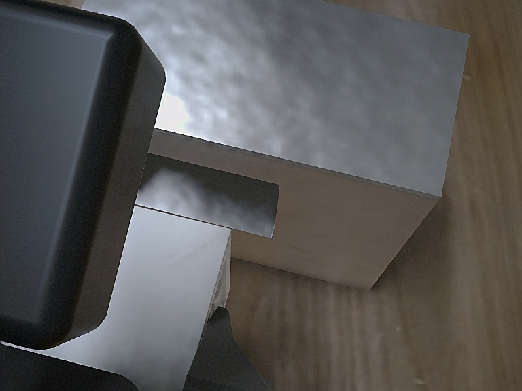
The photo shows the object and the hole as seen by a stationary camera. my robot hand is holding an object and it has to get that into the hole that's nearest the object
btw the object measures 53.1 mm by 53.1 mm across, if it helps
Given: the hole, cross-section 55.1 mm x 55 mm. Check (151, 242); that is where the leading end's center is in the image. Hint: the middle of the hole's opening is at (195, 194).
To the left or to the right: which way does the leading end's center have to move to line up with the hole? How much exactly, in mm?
right, 9.1 mm
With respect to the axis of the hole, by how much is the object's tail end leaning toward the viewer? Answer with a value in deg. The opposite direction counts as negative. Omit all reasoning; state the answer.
7
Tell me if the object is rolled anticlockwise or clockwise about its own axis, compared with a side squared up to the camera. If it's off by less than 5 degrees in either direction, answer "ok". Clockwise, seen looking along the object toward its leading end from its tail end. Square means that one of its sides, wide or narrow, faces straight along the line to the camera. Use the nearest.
anticlockwise
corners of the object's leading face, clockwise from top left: (54, 185), (231, 228), (229, 288), (86, 253)
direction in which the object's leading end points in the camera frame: [0.23, -0.87, 0.44]
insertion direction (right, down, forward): [0.25, -0.91, 0.34]
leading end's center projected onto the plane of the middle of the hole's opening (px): (168, 188)
